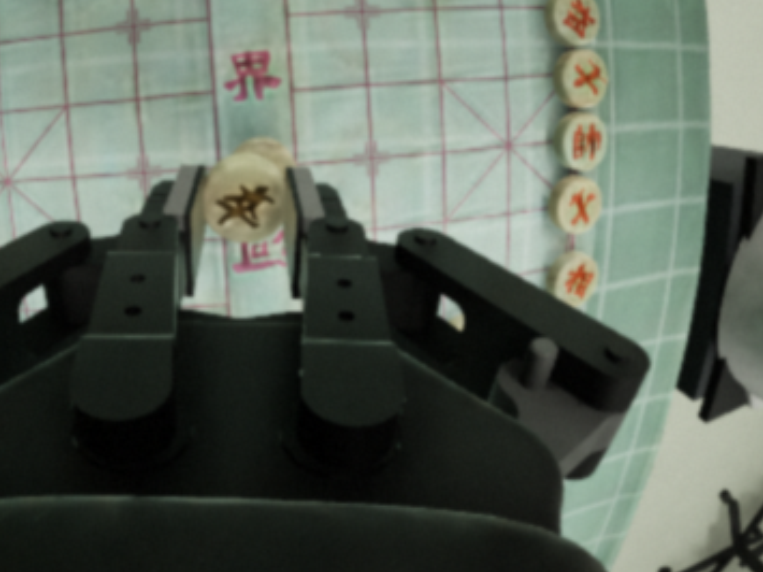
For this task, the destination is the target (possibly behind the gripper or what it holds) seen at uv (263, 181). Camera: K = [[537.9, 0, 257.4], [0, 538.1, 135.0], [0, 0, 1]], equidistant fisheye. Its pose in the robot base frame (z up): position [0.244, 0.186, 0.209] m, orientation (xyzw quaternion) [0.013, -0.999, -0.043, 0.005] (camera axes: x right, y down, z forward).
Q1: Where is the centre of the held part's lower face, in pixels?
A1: [244, 191]
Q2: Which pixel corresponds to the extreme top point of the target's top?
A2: [263, 144]
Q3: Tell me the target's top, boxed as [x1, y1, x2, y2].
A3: [226, 145, 300, 217]
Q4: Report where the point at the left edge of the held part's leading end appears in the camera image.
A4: [202, 191]
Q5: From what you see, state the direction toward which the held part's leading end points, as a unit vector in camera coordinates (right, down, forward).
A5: [-0.01, -0.28, 0.96]
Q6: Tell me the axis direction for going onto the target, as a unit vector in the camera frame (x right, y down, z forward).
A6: [-0.01, -0.09, 1.00]
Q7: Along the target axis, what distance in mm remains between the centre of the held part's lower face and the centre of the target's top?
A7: Hard to tell from nearly end-on: roughly 8 to 27 mm. A side view would help.
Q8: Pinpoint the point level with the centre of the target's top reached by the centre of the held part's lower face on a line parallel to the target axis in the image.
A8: [245, 180]
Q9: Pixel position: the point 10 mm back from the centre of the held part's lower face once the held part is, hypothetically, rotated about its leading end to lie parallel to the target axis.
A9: [244, 198]
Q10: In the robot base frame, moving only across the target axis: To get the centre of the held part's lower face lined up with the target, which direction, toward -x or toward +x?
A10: -x
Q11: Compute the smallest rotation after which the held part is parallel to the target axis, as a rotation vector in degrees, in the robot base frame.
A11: [12, 0, 0]
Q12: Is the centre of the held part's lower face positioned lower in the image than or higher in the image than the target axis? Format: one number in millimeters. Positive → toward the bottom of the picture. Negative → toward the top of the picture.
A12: 0
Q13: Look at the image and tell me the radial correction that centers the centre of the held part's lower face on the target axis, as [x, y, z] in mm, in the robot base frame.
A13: [-5.8, 0.3, 0.0]
